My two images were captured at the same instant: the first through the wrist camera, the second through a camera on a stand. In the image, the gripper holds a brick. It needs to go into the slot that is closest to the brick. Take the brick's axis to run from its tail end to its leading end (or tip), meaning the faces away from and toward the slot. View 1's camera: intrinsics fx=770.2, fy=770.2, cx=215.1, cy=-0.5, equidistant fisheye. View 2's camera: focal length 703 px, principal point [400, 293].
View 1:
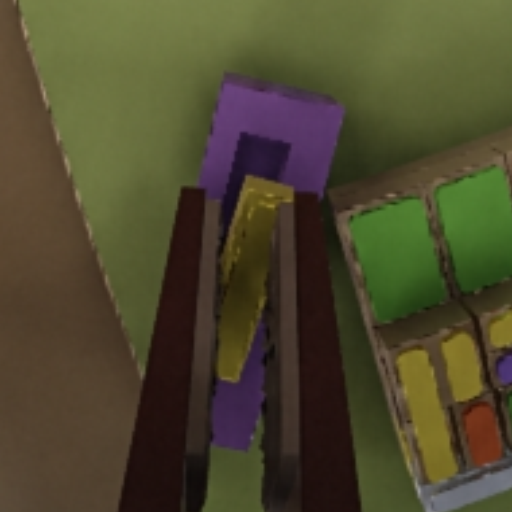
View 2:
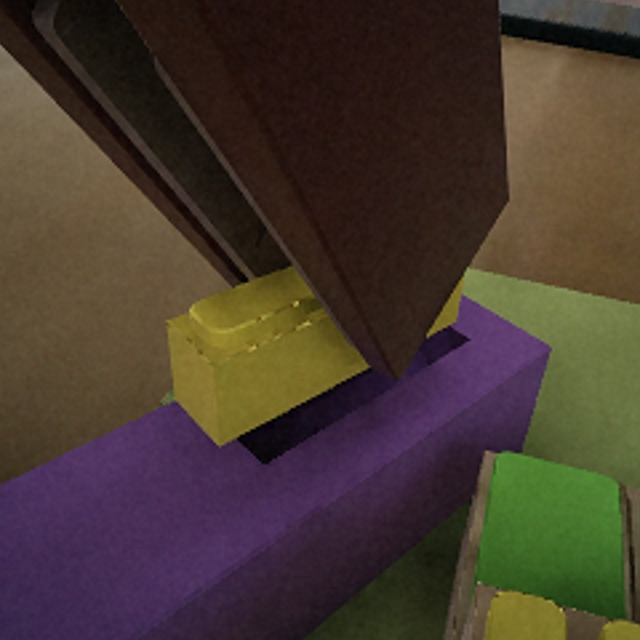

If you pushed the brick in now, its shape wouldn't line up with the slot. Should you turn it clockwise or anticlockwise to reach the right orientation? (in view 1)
Turn it anticlockwise.
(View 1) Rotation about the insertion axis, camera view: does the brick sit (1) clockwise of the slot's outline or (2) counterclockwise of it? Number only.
1
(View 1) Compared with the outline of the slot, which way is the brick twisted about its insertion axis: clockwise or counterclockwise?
It's twisted clockwise.
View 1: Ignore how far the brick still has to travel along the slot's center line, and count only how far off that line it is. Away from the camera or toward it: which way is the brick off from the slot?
away
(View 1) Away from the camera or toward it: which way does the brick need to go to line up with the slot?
toward
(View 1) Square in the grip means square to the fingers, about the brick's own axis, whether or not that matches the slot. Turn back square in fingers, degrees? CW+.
-13°
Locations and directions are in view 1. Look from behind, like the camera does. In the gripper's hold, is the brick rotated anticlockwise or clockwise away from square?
It's rotated clockwise by 13 degrees.
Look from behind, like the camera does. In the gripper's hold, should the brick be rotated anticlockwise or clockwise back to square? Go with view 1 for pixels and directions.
It should be rotated anticlockwise by 13 degrees.
